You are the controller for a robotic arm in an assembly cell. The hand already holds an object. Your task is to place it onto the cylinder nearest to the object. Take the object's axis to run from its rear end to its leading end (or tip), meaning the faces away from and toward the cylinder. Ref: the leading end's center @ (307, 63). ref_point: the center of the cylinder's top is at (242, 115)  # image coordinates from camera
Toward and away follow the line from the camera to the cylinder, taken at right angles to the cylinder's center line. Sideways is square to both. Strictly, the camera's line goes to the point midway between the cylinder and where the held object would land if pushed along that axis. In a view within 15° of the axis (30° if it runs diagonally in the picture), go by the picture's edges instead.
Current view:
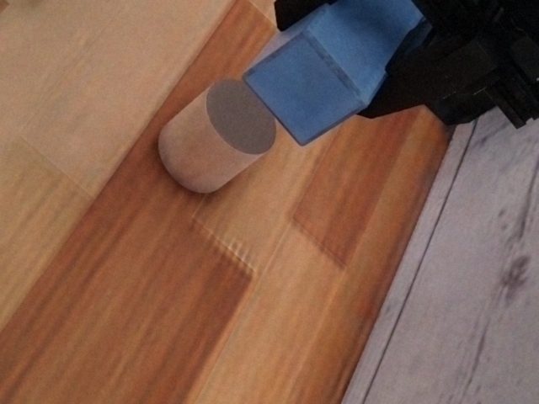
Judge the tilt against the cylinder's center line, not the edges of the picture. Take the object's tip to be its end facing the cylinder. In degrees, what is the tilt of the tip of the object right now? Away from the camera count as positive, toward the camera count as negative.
-2.5°
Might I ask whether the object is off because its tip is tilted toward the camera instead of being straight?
Yes
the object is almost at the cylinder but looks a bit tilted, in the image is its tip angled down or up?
its tip is angled up.
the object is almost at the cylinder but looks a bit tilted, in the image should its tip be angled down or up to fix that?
its tip should be angled down.
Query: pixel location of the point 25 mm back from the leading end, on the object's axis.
(364, 24)
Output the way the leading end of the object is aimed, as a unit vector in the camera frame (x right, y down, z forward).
[-0.65, 0.39, 0.65]
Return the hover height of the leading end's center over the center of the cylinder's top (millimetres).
34.7 mm
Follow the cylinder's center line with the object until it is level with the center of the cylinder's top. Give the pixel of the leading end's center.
(242, 116)
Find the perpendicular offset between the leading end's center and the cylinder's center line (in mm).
0.3 mm
